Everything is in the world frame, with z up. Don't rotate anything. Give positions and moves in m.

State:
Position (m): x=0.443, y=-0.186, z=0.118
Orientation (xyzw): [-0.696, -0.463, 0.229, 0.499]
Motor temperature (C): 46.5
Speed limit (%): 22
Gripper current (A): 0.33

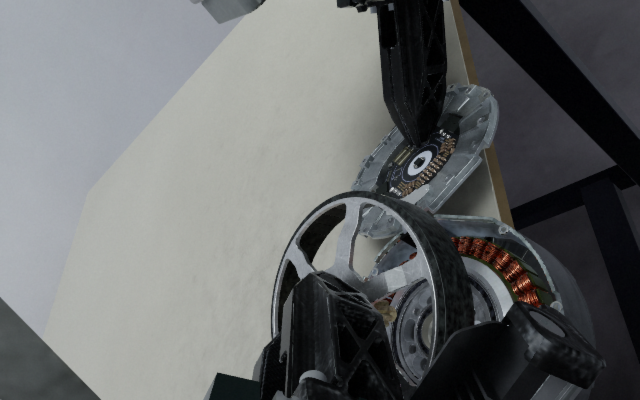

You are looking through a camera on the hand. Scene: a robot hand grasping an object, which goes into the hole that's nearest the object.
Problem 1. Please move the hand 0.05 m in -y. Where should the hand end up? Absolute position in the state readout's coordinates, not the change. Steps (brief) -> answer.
Now at x=0.443, y=-0.186, z=0.118
Move by x=0.000, y=-0.050, z=0.000
x: 0.443 + 0.000 = 0.443
y: -0.186 - 0.050 = -0.236
z: 0.118 + 0.000 = 0.118
Final answer: x=0.443, y=-0.236, z=0.118
